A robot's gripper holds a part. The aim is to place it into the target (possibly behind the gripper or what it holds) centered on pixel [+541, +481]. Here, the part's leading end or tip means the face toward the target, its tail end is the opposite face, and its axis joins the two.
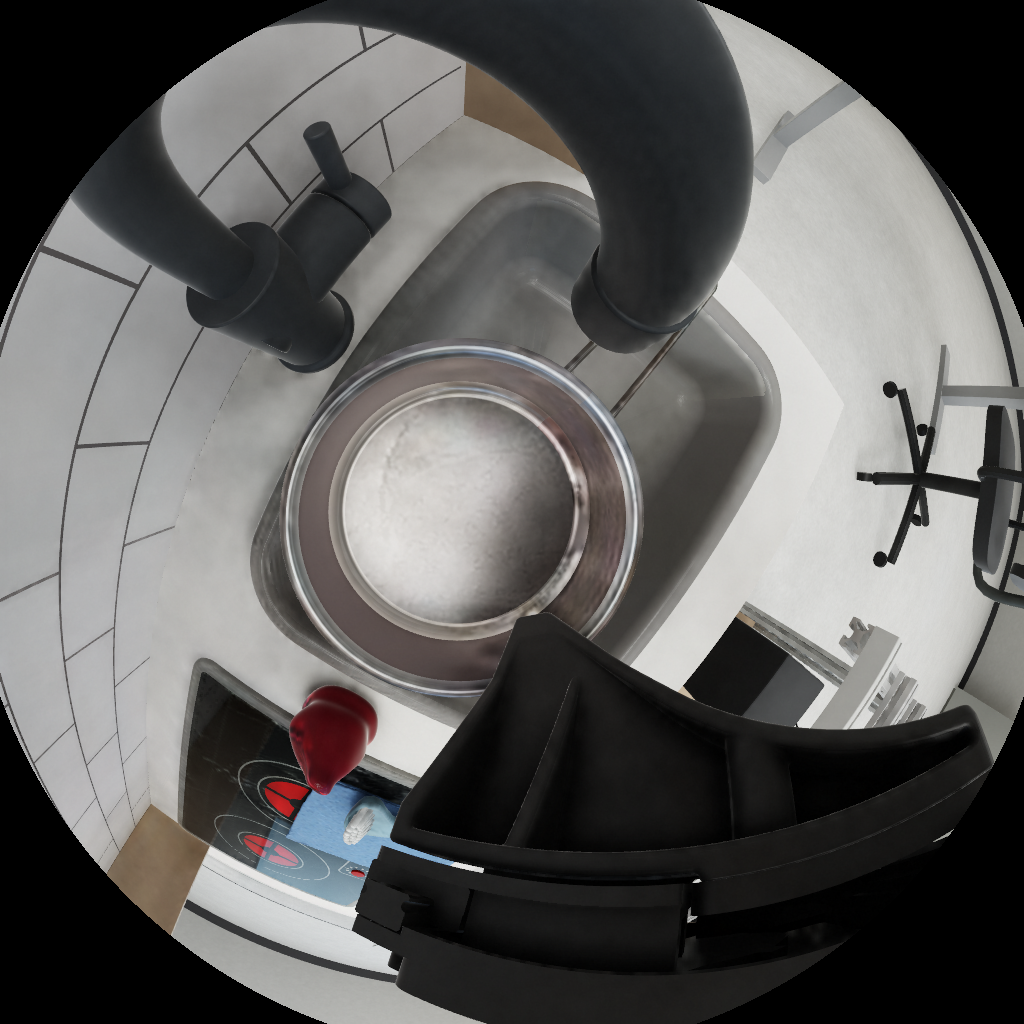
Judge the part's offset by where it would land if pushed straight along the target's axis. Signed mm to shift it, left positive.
-30.9 mm
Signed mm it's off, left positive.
30.9 mm
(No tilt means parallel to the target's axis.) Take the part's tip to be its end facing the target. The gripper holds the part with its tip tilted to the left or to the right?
The tip is tilted to the left.
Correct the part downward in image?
No
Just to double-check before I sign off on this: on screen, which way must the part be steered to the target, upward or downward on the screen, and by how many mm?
Upward, 8.9 mm
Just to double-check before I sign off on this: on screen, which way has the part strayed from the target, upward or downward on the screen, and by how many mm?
Downward, 8.9 mm
